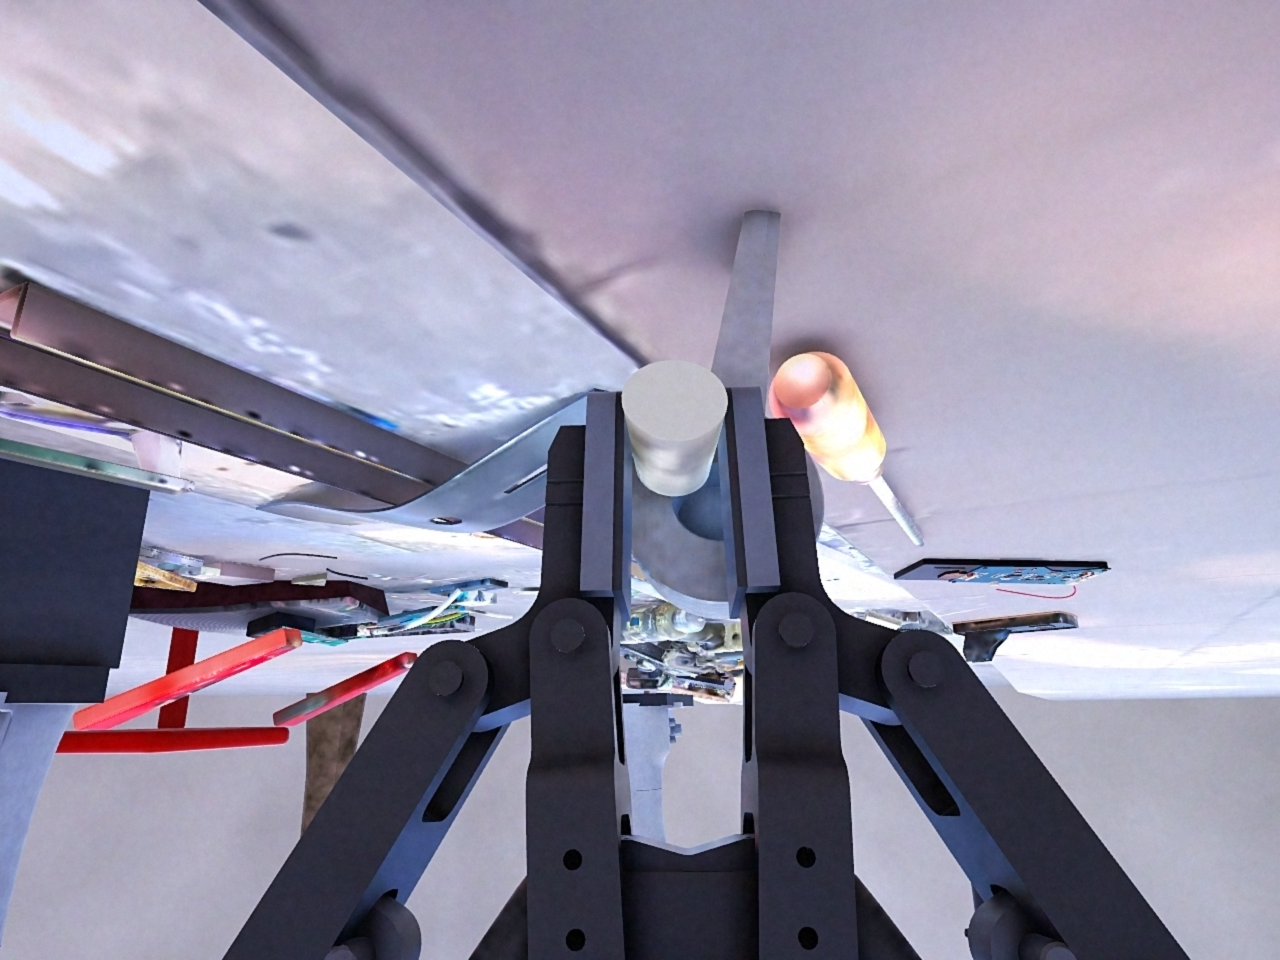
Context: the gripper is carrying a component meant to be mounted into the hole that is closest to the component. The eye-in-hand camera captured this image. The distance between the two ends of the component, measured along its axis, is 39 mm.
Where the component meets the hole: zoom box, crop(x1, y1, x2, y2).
crop(500, 260, 820, 580)
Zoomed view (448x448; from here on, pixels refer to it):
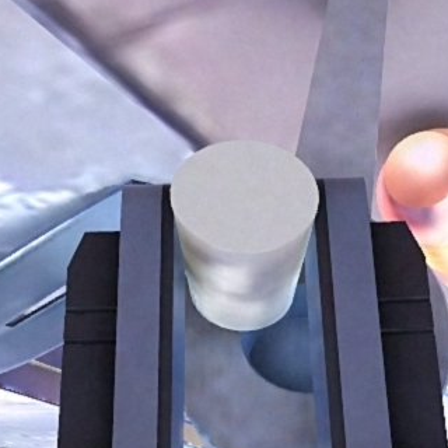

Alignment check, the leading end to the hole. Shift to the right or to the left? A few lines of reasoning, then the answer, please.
Leading end at [241, 291], hole at [308, 337]
Gap along the axis ≈ 2.6 mm
Pushed straight in, it lands at [242, 296]
Its miss has a component of 59.8 px to the left
Scale that way ≈ 6.39 px/mm
Offset = 59.8 / 6.39 = 9.4 mm
=> Right

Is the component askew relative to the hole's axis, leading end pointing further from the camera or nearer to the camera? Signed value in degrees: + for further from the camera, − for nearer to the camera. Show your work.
If it were straight, the component would be seen about 18° from end-on
It's seen about 17° from end-on
Its rear end leans 18 - 17 = 1° nearer to the camera, so its leading end points further from the camera
=> 1

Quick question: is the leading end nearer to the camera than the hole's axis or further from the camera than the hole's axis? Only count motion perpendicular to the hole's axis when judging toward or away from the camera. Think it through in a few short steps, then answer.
Leading end at [241, 291], hole at [308, 337]
Gap along the axis ≈ 2.6 mm
Pushed straight in, it lands at [242, 296]
Its miss has a component of 48.9 px further from the camera
Scale that way ≈ 6.12 px/mm
Offset = 48.9 / 6.12 = 8.0 mm
=> Further

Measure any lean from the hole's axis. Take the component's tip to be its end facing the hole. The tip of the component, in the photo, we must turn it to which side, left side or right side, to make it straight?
right

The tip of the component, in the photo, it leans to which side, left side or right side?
left
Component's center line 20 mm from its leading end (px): [243, 247]
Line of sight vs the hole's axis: 15°
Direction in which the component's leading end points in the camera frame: [0.03, 0.28, 0.96]
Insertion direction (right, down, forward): [0.10, 0.29, 0.95]
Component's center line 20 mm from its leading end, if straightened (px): [232, 247]
